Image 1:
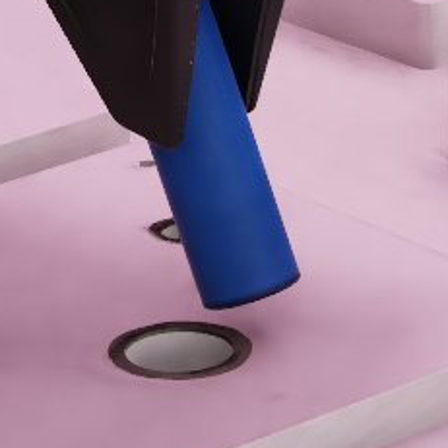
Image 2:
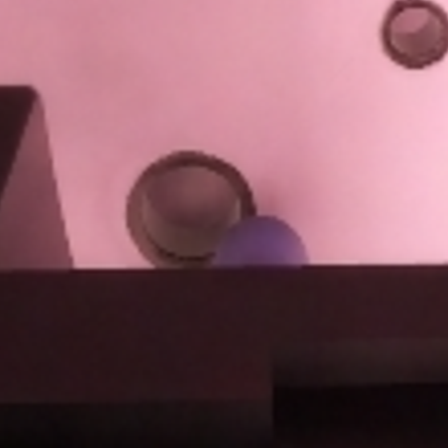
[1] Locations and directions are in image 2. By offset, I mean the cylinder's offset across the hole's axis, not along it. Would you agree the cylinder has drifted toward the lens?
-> No

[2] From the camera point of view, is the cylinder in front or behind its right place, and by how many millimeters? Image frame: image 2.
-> Behind, 5.4 mm

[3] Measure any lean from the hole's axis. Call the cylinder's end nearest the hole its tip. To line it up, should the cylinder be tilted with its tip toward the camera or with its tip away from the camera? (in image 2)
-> Tilt it 21° with its tip toward the camera.

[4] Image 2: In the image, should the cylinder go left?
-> Yes

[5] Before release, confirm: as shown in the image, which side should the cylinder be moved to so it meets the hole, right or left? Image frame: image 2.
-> Left
